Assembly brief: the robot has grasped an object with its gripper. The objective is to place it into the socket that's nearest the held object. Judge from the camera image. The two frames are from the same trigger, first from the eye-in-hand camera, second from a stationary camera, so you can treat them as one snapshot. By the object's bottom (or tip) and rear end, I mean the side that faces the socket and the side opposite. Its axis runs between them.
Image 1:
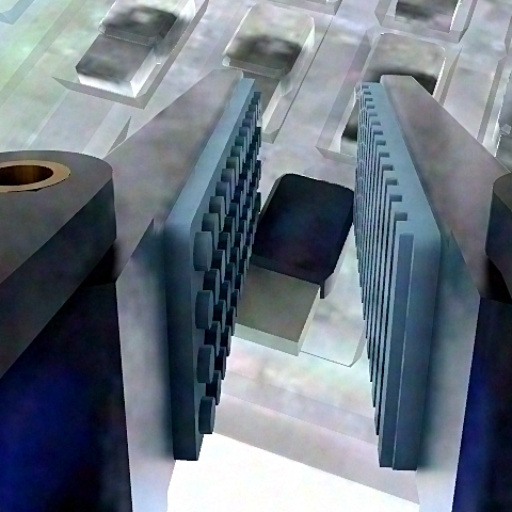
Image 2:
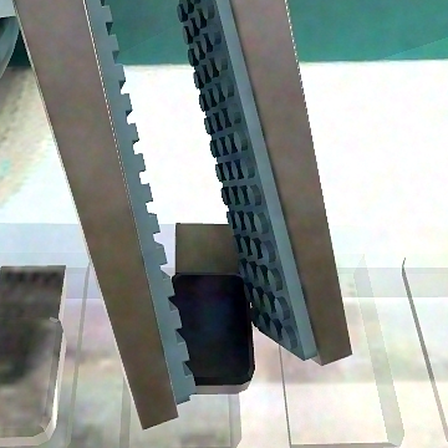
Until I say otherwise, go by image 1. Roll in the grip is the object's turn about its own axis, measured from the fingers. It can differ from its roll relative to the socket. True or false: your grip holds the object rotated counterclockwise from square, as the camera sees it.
False
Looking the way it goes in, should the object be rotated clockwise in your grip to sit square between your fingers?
No
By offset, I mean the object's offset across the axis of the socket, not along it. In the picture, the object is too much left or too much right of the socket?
Too much left
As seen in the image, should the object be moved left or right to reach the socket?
Right
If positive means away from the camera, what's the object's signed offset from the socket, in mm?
-3.6 mm
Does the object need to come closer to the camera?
No.
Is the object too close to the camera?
Yes.
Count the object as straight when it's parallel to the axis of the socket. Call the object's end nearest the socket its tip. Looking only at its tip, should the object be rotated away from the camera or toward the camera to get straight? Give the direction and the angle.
Away from the camera, 2°
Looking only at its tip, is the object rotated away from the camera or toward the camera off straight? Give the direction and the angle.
Toward the camera, 2°
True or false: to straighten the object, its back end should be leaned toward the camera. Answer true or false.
true
